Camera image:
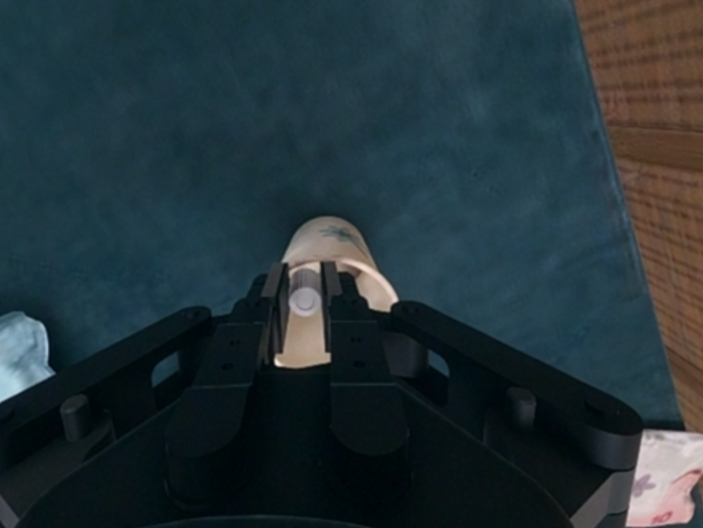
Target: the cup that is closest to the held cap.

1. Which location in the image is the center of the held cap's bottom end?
(305, 282)
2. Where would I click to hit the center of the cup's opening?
(327, 324)
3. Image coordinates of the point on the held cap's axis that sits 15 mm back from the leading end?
(305, 298)
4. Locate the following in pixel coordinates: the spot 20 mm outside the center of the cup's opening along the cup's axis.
(328, 351)
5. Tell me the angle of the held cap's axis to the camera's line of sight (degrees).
28 degrees
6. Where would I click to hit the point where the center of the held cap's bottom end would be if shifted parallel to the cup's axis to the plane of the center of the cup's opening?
(305, 279)
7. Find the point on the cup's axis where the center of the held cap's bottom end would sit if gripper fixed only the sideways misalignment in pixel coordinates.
(327, 328)
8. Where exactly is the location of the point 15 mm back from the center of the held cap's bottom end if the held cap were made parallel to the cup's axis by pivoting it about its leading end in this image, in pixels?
(304, 298)
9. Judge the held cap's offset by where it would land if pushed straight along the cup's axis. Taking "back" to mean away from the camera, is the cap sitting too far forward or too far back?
too far forward
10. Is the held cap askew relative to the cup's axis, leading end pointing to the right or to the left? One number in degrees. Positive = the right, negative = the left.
-2
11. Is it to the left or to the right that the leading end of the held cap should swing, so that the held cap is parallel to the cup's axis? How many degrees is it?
Right, 2 degrees
